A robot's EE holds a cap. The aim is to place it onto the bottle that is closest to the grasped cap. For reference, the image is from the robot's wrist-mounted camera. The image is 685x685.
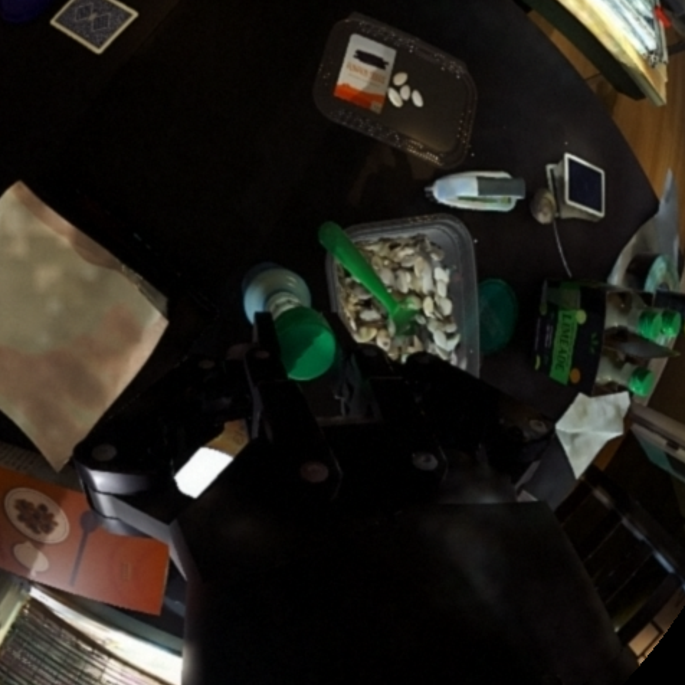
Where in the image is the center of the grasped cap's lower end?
[298, 334]
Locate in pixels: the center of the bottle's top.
[290, 321]
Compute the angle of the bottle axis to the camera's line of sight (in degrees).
14 deg
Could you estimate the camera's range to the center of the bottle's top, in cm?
21.0 cm
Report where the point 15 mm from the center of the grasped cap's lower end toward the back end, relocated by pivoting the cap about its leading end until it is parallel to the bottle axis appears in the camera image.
[304, 343]
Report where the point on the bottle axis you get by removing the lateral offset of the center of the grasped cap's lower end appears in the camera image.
[305, 342]
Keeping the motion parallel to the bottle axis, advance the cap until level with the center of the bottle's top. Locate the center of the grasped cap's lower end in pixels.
[285, 314]
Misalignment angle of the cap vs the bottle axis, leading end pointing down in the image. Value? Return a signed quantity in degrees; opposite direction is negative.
-9
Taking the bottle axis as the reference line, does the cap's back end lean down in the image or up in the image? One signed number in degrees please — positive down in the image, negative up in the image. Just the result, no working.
9
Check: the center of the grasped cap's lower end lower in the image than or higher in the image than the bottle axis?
Higher
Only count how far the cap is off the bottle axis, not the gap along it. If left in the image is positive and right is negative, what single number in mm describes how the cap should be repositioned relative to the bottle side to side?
-3.1 mm
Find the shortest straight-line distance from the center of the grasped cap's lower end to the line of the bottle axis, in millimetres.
4.8 mm
